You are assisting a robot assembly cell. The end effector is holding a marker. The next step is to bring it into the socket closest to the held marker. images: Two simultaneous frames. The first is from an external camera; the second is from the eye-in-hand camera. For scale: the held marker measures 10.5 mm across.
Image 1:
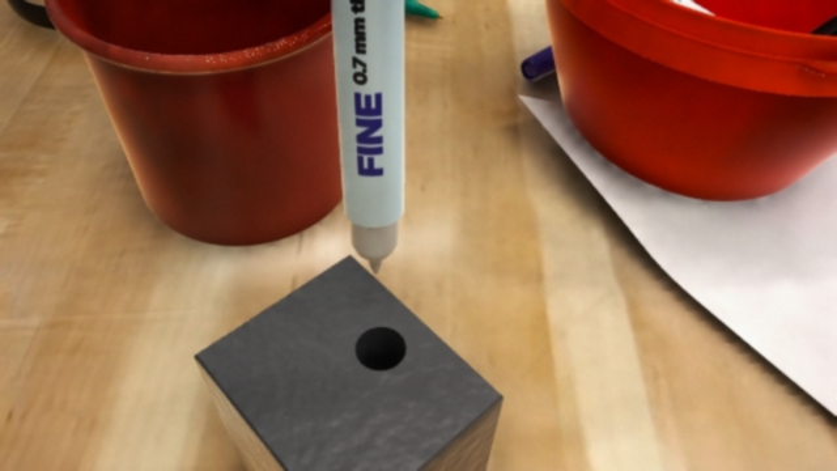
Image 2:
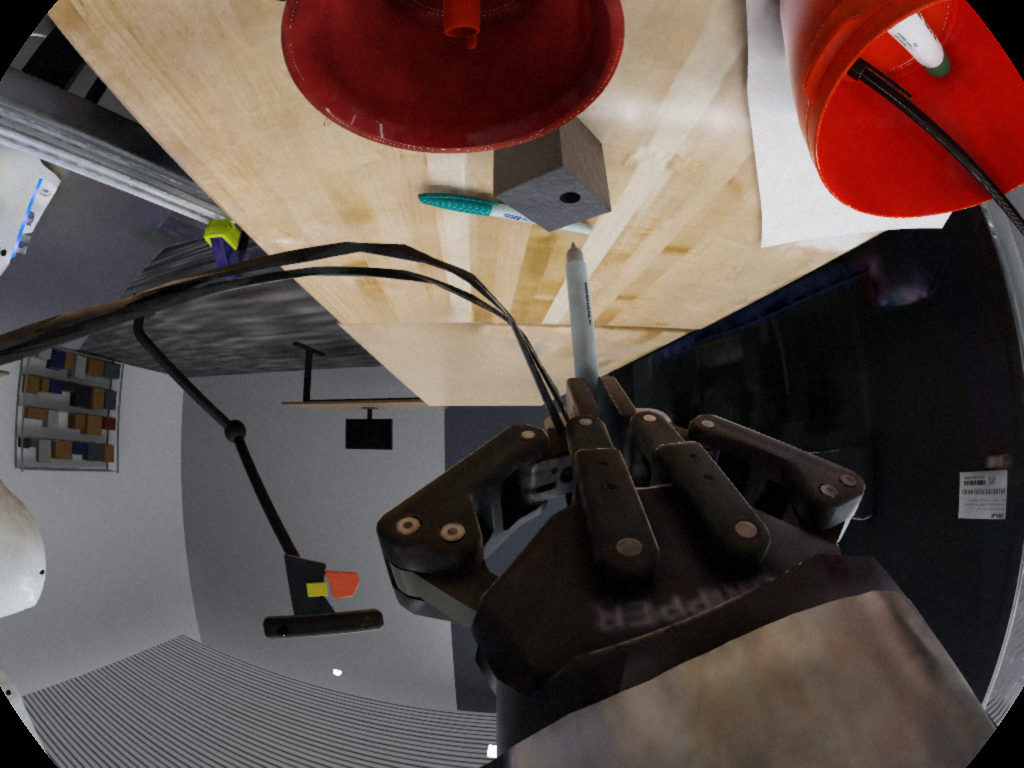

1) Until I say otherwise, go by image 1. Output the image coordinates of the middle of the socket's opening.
(380, 348)
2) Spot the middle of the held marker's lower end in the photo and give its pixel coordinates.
(375, 272)
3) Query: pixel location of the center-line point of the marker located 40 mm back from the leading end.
(370, 74)
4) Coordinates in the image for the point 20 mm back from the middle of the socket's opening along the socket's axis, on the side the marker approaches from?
(378, 293)
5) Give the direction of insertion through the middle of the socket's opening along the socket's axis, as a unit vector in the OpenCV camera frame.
[-0.02, 0.66, 0.75]
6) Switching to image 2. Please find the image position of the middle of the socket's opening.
(570, 197)
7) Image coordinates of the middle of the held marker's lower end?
(573, 242)
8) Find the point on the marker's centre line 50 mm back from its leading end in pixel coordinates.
(582, 331)
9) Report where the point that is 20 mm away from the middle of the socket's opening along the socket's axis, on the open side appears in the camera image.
(572, 230)
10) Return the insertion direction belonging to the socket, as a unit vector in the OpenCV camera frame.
[-0.01, -0.99, 0.14]
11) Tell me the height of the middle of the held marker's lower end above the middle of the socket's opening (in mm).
27.1 mm
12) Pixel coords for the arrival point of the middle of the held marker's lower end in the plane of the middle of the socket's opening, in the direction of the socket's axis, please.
(569, 198)
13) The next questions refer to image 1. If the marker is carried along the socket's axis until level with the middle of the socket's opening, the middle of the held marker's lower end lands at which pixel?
(379, 349)
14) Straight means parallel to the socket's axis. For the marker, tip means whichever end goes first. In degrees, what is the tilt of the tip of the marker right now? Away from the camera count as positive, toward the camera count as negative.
-10°
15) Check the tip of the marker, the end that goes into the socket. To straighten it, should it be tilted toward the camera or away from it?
Away from it
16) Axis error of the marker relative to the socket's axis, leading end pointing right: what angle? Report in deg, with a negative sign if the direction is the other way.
-1
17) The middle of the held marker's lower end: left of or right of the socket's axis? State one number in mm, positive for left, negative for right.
+0.3
